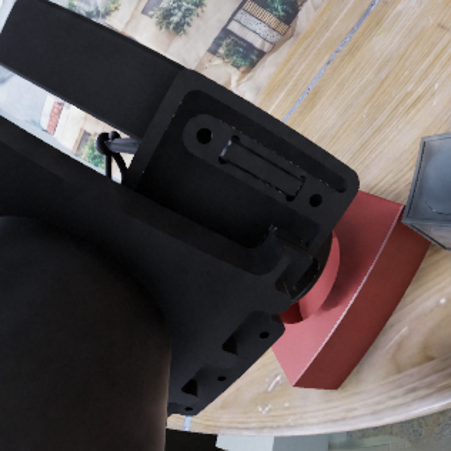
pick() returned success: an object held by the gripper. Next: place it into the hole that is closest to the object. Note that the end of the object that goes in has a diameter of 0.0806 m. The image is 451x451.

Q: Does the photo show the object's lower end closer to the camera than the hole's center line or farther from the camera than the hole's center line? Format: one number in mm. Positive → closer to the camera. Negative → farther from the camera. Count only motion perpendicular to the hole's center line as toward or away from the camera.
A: 22.8
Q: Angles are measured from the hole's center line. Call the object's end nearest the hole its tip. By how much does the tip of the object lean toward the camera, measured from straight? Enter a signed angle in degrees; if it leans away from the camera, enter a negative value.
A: -4°
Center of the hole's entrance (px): [300, 271]
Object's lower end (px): [290, 251]
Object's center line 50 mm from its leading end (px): [228, 224]
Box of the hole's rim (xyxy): [269, 221, 339, 323]
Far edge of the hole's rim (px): [276, 260]
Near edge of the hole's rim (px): [333, 285]
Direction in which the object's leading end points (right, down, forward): [0.85, 0.43, 0.30]
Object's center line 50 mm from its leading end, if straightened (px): [225, 224]
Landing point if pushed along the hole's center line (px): [322, 264]
